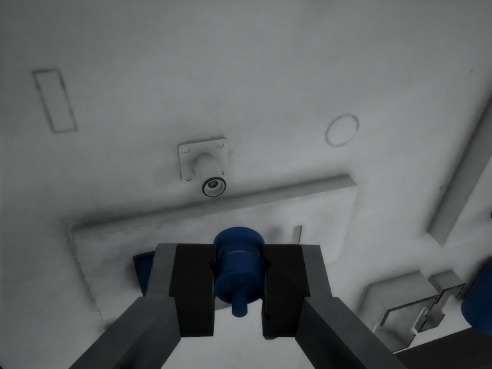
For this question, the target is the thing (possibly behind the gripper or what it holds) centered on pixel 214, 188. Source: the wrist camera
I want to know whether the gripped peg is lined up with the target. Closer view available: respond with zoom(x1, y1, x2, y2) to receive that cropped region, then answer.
zoom(120, 139, 350, 369)
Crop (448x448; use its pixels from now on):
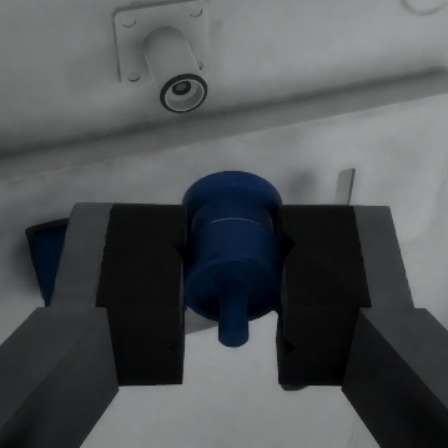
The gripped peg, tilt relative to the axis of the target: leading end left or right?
Right
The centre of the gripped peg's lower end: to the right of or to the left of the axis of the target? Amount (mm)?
0 mm
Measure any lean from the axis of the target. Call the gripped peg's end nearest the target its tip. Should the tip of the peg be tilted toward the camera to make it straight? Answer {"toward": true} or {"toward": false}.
{"toward": true}
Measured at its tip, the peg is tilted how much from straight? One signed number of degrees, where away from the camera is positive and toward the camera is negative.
+9°
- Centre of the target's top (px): (184, 95)
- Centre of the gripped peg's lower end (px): (232, 206)
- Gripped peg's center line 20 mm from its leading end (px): (232, 323)
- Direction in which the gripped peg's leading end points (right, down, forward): [-0.02, -0.57, 0.82]
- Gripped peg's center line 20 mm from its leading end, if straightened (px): (279, 324)
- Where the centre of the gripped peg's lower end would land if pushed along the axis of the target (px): (186, 95)
